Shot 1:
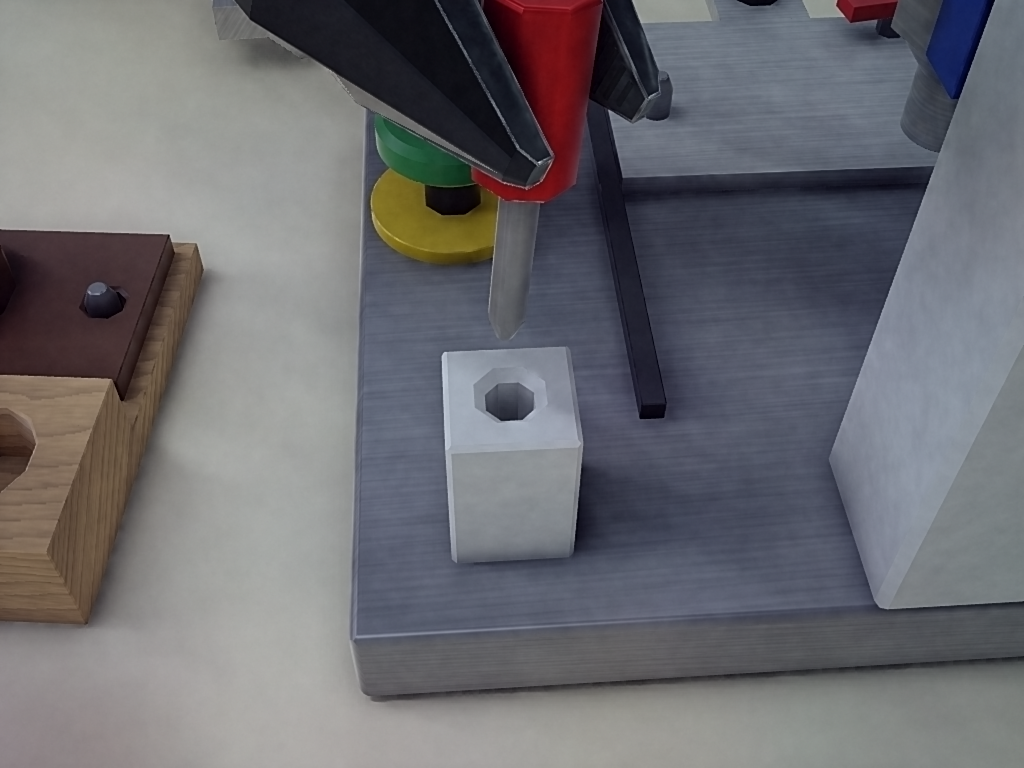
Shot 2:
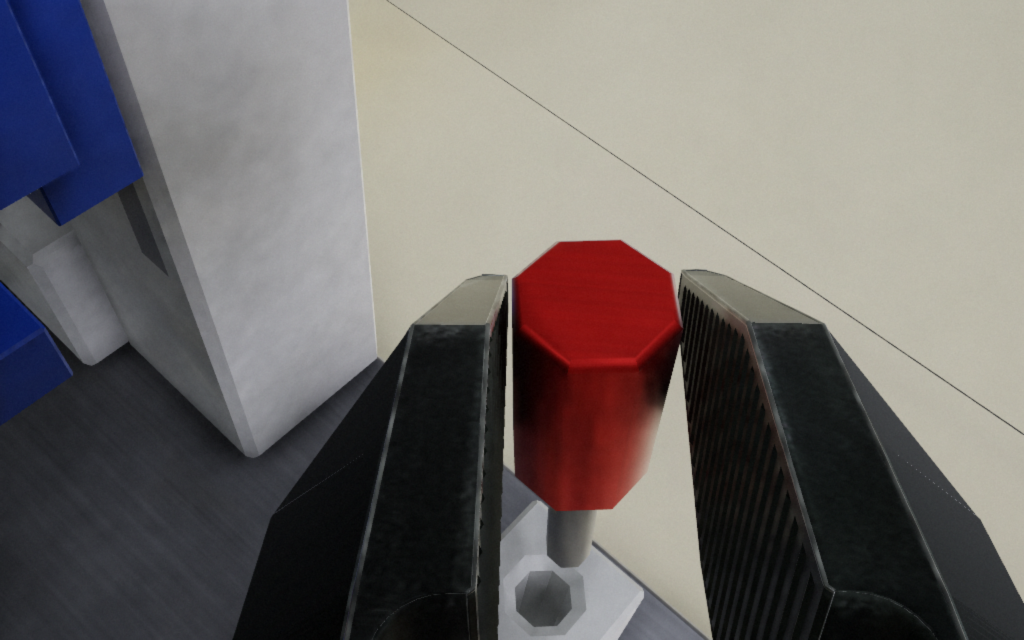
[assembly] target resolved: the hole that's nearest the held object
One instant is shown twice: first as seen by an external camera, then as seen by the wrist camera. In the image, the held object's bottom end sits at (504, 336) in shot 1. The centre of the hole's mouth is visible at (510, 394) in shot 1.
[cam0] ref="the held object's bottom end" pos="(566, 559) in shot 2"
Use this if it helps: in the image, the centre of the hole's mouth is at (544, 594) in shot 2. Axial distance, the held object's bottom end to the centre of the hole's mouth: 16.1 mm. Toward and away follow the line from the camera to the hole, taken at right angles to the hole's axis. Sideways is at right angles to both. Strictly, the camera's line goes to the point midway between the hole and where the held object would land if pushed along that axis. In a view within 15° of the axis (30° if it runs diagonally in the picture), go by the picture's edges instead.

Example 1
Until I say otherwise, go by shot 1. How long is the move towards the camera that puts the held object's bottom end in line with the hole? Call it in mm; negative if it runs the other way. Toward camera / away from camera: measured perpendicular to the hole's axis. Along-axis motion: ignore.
-1
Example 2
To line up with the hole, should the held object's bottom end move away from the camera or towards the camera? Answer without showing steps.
Away
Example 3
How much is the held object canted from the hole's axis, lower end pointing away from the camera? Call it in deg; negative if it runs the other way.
-2
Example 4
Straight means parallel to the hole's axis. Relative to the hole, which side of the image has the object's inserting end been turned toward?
Left
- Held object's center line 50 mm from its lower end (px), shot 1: (533, 71)
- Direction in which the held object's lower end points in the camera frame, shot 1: [-0.08, 0.69, 0.72]
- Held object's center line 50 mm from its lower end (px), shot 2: (587, 374)
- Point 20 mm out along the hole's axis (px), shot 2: (559, 549)
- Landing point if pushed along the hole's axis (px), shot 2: (553, 594)
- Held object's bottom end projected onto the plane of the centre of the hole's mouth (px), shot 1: (504, 398)
